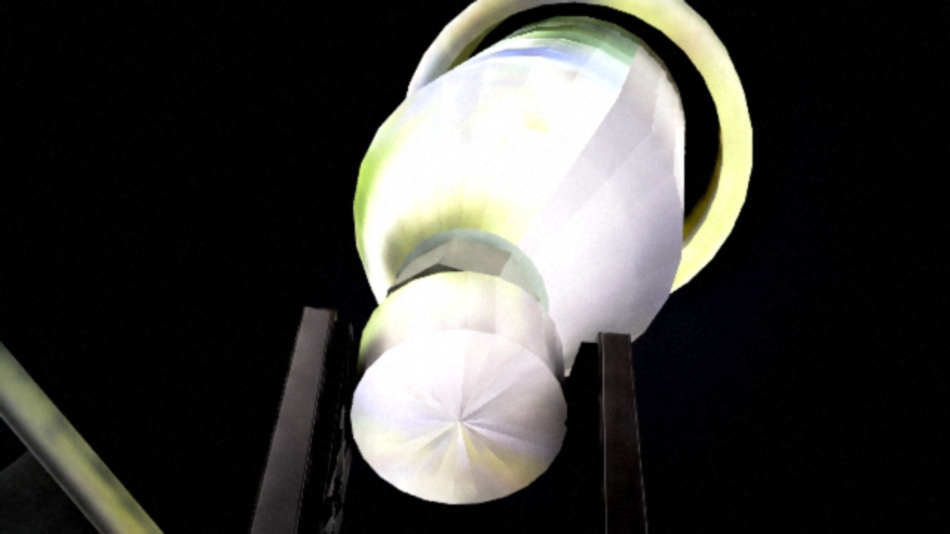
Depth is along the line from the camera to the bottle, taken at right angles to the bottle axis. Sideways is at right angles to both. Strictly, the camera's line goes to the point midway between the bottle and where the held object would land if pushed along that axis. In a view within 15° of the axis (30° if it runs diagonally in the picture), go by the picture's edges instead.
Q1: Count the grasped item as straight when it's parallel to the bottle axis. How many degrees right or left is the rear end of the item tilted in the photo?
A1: 14.3° right.
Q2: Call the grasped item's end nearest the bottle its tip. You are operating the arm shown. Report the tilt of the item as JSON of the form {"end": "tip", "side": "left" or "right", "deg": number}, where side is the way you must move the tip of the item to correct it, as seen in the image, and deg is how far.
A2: {"end": "tip", "side": "right", "deg": 14.3}
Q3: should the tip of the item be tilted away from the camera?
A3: yes
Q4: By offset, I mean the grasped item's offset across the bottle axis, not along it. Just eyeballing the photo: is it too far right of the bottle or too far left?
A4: It's too far right.
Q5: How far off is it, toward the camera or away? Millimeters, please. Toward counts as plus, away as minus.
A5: +2 mm
